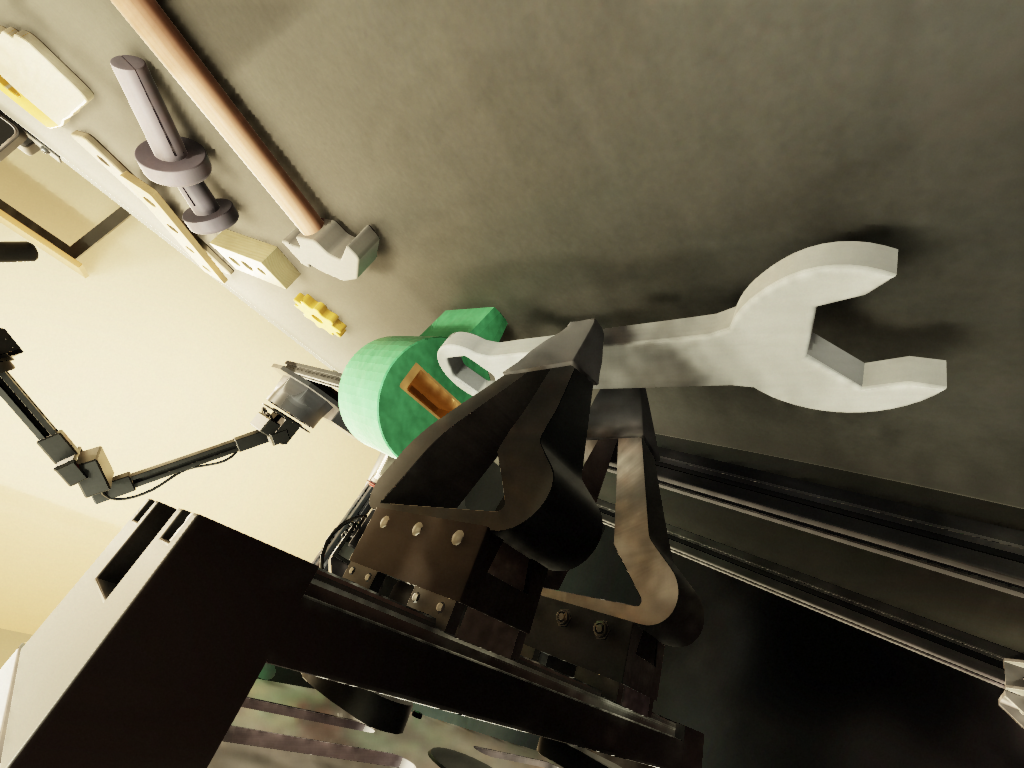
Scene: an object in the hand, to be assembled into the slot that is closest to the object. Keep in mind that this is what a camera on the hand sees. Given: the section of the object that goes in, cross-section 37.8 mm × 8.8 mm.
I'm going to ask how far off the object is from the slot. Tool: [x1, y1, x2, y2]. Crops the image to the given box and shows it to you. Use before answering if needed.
[250, 110, 740, 600]
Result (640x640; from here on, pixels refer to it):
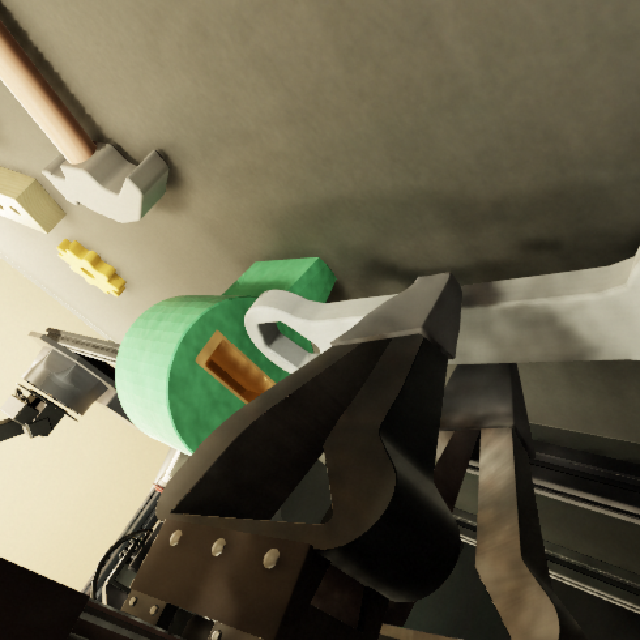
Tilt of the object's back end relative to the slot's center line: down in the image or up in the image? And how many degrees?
up, 6.6 degrees
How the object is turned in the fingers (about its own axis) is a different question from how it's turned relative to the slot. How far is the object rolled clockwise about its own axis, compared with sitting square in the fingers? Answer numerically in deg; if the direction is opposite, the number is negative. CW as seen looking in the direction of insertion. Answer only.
4.7
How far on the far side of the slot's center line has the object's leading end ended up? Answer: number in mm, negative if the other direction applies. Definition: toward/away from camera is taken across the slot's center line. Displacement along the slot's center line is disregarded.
-4
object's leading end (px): [265, 341]
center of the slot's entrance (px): [250, 383]
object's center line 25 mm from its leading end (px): [309, 338]
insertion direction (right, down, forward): [-0.67, -0.09, 0.74]
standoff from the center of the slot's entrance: 11 mm
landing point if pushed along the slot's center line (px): [249, 339]
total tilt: 6.6 degrees
